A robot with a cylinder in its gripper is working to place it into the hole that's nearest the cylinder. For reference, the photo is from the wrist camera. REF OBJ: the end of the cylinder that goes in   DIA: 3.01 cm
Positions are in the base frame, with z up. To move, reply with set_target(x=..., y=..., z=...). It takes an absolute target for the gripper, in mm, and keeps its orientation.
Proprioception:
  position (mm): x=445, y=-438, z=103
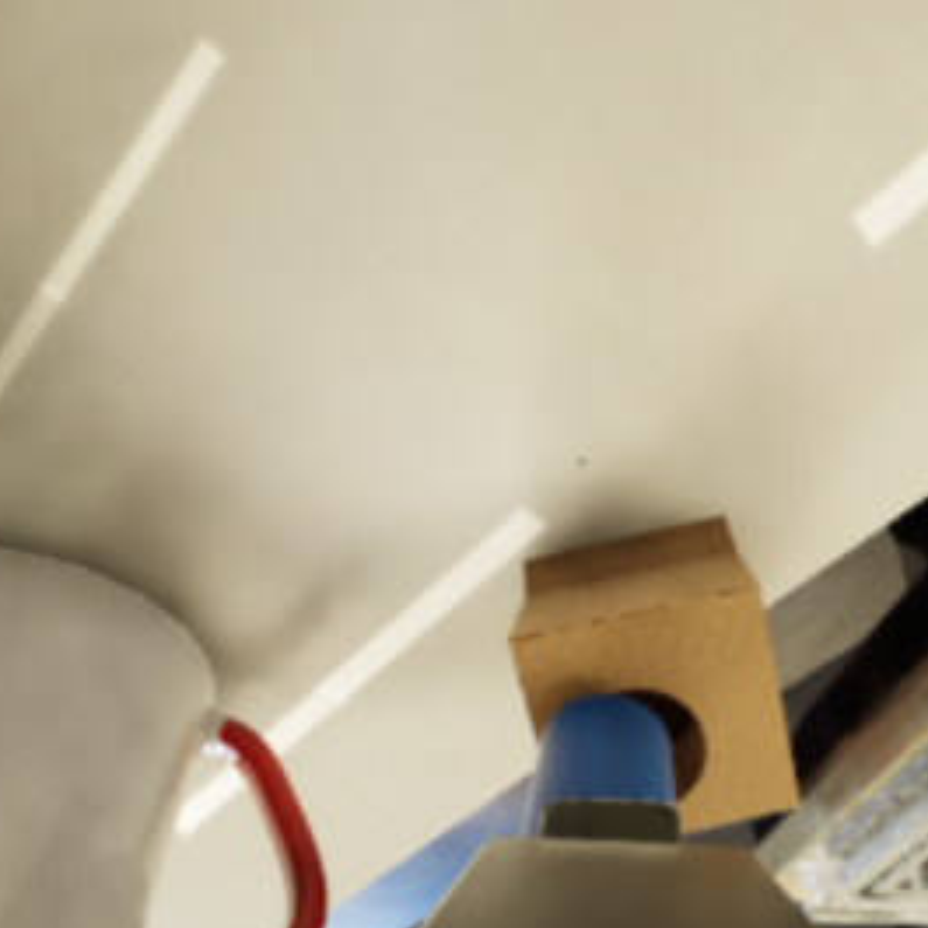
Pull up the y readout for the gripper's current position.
-438
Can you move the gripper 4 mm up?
set_target(x=445, y=-438, z=107)
